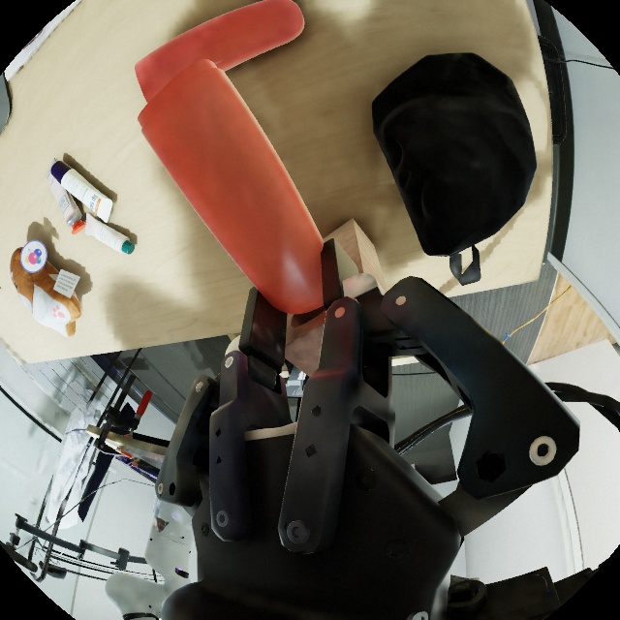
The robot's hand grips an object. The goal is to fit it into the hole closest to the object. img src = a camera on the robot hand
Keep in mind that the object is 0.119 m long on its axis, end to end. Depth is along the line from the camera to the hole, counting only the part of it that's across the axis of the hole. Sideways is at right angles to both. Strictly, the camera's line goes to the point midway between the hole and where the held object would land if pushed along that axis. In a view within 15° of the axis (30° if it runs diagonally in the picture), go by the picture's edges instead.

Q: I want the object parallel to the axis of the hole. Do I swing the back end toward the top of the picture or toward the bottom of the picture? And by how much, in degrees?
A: Down, 11°

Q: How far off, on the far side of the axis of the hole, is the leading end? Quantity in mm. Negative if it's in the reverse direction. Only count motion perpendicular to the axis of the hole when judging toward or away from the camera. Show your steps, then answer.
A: Leading end at (315, 305), hole at (316, 305)
Gap along the axis ≈ 2.4 mm
Pushed straight in, it lands at (318, 308)
Its miss has a component of 3.5 px nearer to the camera
Scale that way ≈ 0.93 px/mm
Offset = 3.5 / 0.93 = 3.8 mm
Final answer: -3.8

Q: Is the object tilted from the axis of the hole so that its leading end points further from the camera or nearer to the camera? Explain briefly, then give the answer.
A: If it were straight, the object would be seen about 63° from end-on
It's seen about 62° from end-on
Its back end leans 63 - 62 = 1° nearer to the camera, so its leading end points further from the camera
Final answer: Further

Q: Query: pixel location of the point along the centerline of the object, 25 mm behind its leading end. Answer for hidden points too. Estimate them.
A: (288, 263)

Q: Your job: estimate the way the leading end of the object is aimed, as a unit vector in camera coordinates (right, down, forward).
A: [0.49, 0.73, 0.47]
